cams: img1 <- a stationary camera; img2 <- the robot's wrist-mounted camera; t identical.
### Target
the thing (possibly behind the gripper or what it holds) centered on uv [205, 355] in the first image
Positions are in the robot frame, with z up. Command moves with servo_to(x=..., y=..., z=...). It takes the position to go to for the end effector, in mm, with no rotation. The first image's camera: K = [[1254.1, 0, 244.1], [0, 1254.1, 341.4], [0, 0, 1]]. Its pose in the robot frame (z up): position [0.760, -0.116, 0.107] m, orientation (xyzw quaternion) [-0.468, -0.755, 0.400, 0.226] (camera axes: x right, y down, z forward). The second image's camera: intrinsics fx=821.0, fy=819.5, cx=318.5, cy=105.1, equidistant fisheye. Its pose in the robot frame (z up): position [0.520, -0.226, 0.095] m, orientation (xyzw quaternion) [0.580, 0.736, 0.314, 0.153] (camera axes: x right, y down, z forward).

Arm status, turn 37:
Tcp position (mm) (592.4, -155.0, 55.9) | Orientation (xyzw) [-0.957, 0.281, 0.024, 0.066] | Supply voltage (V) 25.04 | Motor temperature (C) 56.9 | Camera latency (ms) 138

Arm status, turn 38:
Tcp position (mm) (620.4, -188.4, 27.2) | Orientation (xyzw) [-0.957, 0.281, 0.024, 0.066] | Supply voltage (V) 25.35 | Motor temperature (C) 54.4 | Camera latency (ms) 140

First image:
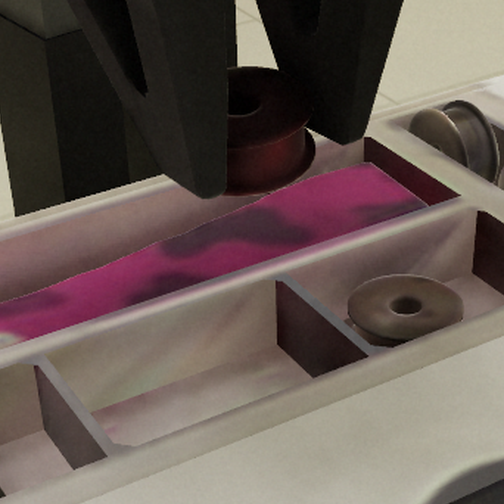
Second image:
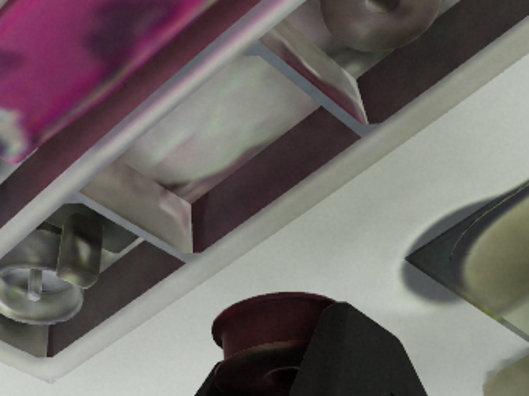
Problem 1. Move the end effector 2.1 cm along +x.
servo_to(x=641.4, y=-188.4, z=27.2)
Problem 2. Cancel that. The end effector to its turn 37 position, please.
servo_to(x=592.4, y=-155.0, z=55.9)
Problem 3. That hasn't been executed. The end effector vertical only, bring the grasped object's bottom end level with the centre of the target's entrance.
servo_to(x=620.4, y=-188.4, z=-8.9)
